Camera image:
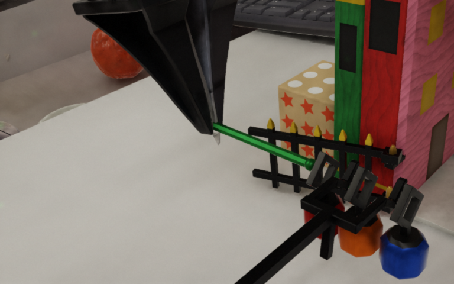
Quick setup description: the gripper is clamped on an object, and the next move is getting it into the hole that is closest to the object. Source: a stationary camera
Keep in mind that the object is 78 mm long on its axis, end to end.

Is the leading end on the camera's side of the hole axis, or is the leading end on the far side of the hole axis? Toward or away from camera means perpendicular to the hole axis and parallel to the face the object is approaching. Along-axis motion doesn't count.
Far side
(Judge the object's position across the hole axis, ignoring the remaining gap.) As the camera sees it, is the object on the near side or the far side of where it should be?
the far side
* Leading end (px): (316, 166)
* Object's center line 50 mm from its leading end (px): (229, 131)
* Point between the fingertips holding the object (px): (209, 129)
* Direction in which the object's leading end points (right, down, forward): [0.70, 0.30, -0.65]
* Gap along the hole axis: 22 mm
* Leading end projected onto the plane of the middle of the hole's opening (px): (363, 185)
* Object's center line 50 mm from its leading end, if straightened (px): (228, 131)
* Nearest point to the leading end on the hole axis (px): (310, 167)
